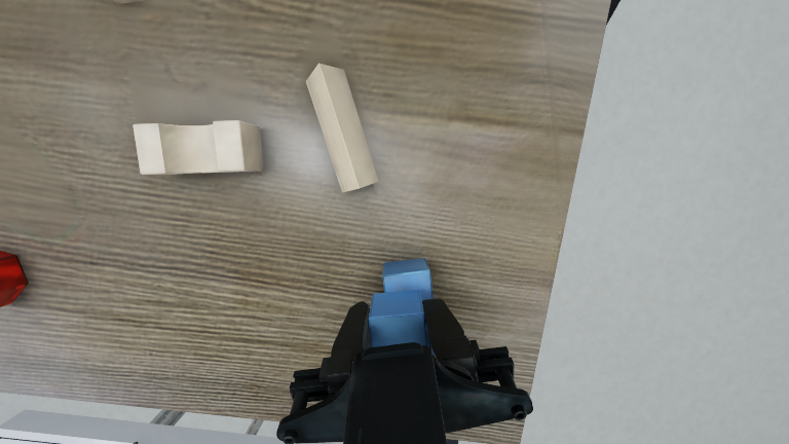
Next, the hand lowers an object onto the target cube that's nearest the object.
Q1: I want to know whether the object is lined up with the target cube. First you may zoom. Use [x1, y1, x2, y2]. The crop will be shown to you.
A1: [320, 250, 470, 400]
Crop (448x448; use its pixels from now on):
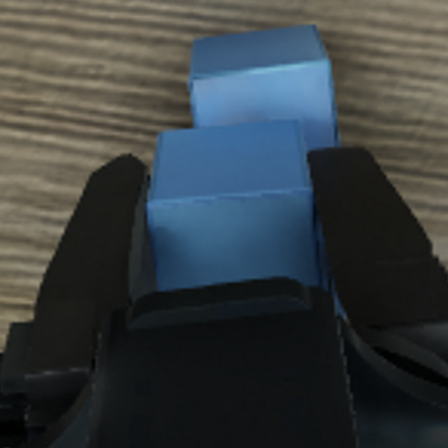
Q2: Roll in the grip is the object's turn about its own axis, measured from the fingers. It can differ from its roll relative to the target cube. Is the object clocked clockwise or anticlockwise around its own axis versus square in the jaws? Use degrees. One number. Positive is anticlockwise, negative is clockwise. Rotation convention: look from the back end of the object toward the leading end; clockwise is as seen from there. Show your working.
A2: Across its leading end, its midline runs from (164, 193) to (306, 179)
Square in the fingers, that would run from (165, 195) to (306, 177)
So it's rolled about 1° clockwise
=> -1
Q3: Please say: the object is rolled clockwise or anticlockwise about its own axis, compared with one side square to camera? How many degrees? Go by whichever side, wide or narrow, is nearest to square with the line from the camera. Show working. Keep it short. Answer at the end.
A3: Across its leading end, its midline runs from (164, 193) to (306, 179)
Square to the camera, that would run from (164, 187) to (306, 185)
So it's rolled about 5° anticlockwise
=> 5° anticlockwise
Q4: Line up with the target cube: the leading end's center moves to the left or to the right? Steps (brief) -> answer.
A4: Leading end at (235, 186), target cube at (267, 138)
Gap along the axis ≈ 3.1 mm
Pushed straight on, it lands at (235, 180)
Its miss has a component of 34.9 px to the left
Scale that way ≈ 4.8 px/mm
Offset = 34.9 / 4.8 = 7.3 mm
=> right
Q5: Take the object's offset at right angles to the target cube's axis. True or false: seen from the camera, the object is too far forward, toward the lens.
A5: False
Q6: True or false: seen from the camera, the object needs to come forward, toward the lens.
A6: True
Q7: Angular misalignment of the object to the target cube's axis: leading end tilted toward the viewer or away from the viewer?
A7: toward
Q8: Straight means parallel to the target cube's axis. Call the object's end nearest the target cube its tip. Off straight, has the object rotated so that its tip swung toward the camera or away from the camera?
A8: Toward the camera
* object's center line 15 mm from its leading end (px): (236, 225)
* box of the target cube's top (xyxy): [185, 59, 347, 215]
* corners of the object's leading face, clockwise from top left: (156, 129), (300, 115), (312, 241), (173, 255)
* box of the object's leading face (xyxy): [156, 115, 312, 255]
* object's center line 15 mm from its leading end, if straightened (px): (236, 220)
